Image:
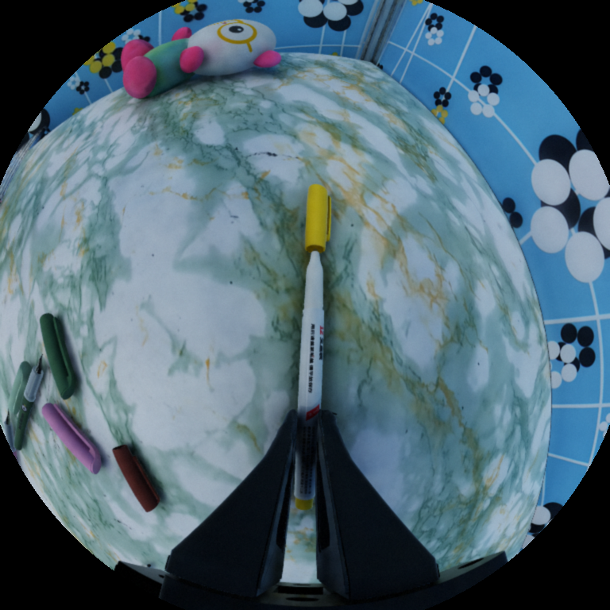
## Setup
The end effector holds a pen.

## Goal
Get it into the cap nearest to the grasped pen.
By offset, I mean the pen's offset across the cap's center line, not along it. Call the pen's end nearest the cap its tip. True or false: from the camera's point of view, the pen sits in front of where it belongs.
True

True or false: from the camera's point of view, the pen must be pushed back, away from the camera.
True

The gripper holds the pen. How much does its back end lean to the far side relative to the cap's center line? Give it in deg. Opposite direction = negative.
-2.1

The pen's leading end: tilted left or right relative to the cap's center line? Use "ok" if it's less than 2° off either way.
ok

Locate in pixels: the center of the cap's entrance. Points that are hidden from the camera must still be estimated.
(315,249)

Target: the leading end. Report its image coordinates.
(315,248)

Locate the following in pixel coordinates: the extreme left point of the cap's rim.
(306,248)

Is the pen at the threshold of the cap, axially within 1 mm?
Yes

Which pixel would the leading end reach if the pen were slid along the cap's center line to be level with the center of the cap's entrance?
(315,247)

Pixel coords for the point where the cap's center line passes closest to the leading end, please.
(315,250)
